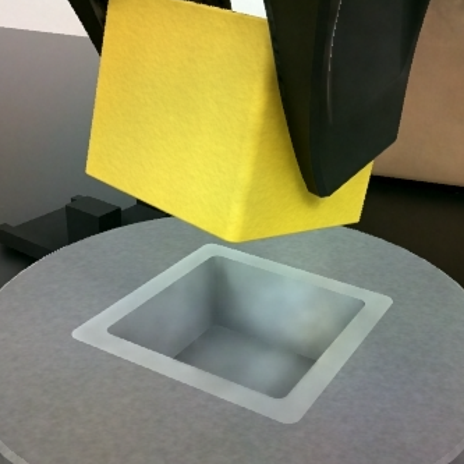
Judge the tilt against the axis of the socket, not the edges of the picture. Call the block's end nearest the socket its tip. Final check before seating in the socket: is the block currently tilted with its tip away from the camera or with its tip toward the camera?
It is tilted with its tip 8° toward the camera.
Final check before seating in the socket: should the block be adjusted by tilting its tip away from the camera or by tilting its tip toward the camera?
It should be adjusted by tilting its tip 8° away from the camera.
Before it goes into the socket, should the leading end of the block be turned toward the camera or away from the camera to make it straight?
away
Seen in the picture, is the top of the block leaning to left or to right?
right
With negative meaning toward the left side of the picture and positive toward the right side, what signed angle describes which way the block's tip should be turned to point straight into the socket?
+9°
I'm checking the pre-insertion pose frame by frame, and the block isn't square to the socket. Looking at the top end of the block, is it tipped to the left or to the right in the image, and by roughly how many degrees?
To the right, about 9°
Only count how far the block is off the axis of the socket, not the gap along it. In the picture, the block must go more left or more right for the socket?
More right
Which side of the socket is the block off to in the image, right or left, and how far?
Left, 3.5 mm
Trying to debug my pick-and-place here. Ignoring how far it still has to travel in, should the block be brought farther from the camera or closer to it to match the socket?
Farther
